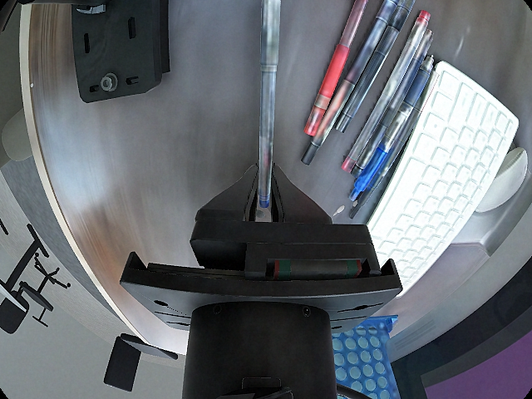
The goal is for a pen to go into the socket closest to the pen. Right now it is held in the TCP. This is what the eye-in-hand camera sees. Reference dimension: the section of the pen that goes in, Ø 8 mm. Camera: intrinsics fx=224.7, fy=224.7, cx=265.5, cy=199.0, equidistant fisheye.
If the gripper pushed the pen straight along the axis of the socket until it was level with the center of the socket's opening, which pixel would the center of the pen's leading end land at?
(259, 215)
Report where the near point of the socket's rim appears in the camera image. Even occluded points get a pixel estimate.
(258, 217)
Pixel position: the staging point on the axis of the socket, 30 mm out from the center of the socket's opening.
(273, 184)
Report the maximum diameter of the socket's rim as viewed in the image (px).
12
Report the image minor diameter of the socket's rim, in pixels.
7
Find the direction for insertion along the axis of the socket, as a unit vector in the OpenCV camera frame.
[-0.34, 0.75, 0.56]
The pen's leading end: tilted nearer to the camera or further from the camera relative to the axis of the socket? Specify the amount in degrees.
5.4° further
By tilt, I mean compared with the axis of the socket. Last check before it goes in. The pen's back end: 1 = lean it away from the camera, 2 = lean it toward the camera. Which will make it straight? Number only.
1
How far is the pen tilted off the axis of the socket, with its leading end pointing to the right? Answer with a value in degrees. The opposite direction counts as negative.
17.6
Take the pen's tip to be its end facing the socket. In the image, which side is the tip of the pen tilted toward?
Right
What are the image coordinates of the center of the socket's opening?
(259, 213)
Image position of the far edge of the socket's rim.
(261, 210)
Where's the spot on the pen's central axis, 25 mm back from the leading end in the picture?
(265, 177)
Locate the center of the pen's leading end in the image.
(264, 205)
